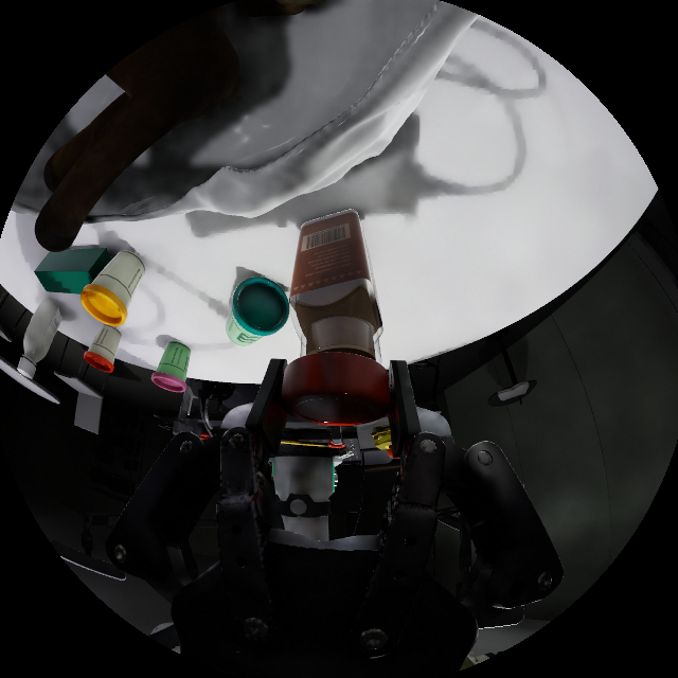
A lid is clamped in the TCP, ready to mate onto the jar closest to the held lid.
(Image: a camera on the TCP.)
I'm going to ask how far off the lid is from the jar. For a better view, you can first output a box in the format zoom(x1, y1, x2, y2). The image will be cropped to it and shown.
zoom(270, 270, 430, 430)
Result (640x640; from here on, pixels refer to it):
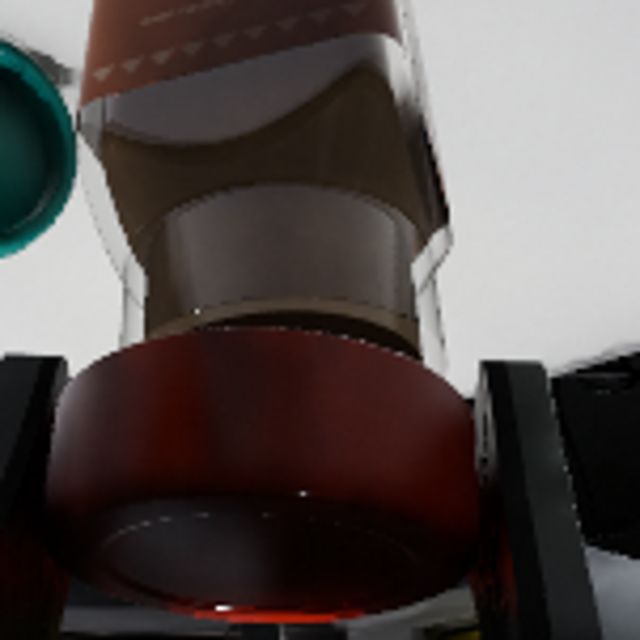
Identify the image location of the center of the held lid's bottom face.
[264, 435]
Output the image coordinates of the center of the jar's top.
[282, 385]
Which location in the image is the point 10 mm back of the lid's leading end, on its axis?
[260, 523]
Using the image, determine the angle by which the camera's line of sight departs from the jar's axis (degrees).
63
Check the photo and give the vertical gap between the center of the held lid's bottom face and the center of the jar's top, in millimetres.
9
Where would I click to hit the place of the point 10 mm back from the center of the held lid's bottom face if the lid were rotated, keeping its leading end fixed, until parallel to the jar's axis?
[267, 524]
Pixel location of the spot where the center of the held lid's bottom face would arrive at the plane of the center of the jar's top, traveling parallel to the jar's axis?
[262, 362]
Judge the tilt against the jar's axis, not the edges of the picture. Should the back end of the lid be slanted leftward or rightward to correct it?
It should be slanted rightward.
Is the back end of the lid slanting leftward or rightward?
It slants leftward.
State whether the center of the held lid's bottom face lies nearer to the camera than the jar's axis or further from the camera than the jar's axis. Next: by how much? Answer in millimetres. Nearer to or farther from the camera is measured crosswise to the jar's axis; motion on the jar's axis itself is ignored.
6 mm nearer
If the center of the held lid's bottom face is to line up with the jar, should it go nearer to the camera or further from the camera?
Further
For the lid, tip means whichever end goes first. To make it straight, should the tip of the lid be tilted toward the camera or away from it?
The tip should be tilted 2° toward the camera.
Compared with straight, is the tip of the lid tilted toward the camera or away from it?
The tip is tilted 2° away from the camera.
